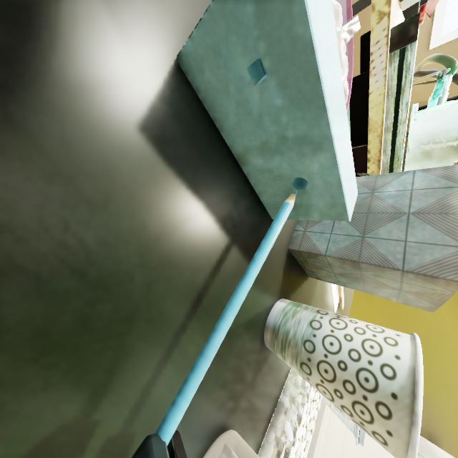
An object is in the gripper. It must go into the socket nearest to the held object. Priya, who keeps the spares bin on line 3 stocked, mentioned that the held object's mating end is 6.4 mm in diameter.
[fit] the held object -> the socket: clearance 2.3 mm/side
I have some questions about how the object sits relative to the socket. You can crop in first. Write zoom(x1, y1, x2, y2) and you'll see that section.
zoom(260, 160, 360, 260)
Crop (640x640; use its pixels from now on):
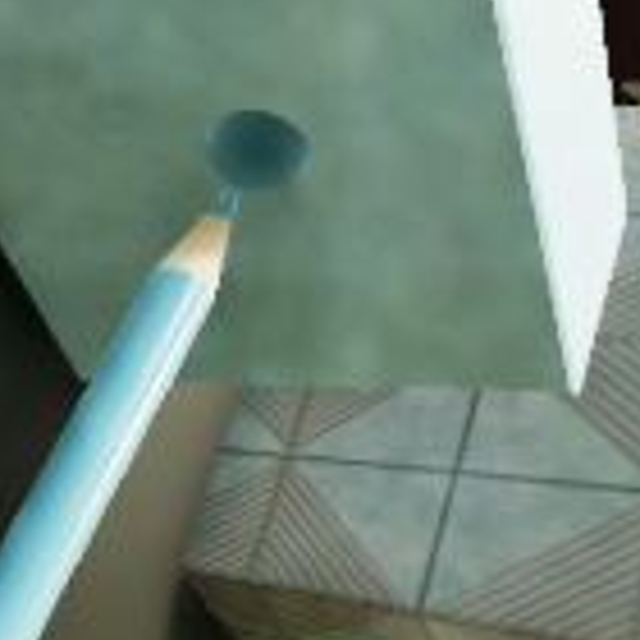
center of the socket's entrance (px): [255, 151]
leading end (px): [234, 189]
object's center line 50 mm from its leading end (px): [24, 579]
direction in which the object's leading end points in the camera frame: [0.52, -0.80, 0.30]
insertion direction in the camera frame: [0.49, -0.78, 0.39]
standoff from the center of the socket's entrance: 6 mm
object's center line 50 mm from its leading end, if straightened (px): [49, 573]
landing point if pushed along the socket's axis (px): [252, 151]

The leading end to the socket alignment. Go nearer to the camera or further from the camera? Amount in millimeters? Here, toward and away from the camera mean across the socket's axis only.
0 mm

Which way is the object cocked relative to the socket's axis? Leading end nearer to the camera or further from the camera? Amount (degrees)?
nearer, 5°

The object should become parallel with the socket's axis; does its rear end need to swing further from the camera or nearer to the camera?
nearer
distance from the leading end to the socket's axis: 0 mm
